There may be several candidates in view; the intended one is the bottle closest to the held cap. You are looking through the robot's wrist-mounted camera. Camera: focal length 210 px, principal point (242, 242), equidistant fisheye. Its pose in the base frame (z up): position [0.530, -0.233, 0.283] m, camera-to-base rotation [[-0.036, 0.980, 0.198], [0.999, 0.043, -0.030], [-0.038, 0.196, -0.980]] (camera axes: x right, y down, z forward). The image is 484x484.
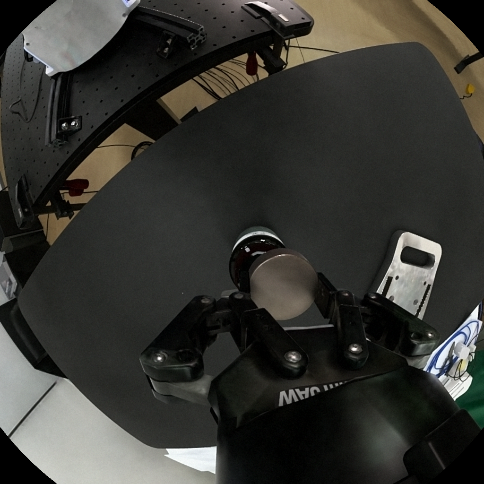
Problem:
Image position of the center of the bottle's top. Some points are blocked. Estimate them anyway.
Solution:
(262, 278)
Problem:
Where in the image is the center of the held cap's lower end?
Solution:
(280, 280)
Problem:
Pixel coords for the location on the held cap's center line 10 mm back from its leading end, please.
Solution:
(282, 285)
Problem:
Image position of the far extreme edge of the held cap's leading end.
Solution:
(286, 307)
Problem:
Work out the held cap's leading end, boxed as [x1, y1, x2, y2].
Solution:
[246, 248, 311, 308]
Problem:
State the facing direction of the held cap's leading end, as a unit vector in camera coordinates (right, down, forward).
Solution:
[0.00, -0.23, 0.97]
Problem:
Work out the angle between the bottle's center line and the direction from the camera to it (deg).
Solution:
21
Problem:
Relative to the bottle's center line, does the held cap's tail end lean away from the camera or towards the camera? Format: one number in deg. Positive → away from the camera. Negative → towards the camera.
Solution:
3
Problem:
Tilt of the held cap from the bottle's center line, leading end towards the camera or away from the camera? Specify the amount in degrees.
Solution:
3° towards
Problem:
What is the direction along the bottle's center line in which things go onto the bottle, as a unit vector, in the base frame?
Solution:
[0.00, 0.00, -1.00]
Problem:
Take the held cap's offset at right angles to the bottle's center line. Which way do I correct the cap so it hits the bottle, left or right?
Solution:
left
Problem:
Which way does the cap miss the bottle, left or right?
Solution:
right
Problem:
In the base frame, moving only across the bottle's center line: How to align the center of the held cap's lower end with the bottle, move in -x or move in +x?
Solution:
+x
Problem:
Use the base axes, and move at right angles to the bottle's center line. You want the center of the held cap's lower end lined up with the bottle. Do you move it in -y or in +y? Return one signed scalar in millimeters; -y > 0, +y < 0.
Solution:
14
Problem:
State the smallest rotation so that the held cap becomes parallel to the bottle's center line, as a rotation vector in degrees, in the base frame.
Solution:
[2, -2, 0]
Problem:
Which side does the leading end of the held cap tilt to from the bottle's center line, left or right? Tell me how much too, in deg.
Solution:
1° left
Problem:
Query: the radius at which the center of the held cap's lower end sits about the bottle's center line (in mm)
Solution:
14
